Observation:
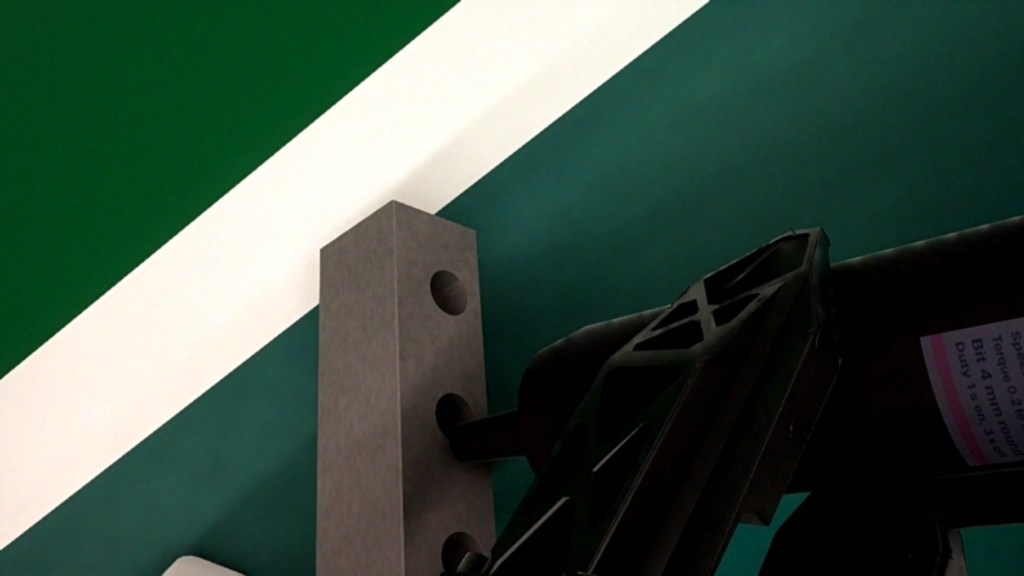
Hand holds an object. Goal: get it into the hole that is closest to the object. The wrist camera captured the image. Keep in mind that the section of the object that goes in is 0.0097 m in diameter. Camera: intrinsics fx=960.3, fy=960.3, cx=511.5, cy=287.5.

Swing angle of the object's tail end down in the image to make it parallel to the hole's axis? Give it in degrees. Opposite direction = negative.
-8

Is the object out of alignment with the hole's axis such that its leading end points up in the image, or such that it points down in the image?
up

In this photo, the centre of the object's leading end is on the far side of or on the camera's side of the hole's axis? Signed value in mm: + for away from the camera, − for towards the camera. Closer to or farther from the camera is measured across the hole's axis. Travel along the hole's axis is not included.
-2

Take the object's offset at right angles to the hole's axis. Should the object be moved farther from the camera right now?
Yes
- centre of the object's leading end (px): (462, 443)
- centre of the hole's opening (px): (455, 417)
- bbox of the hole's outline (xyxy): [435, 393, 474, 443]
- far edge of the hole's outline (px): (472, 411)
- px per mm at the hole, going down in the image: 4.8
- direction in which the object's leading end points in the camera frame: [-0.77, 0.23, 0.60]
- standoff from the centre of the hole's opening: 1 mm
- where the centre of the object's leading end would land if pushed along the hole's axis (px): (458, 444)
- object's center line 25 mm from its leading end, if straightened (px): (549, 409)
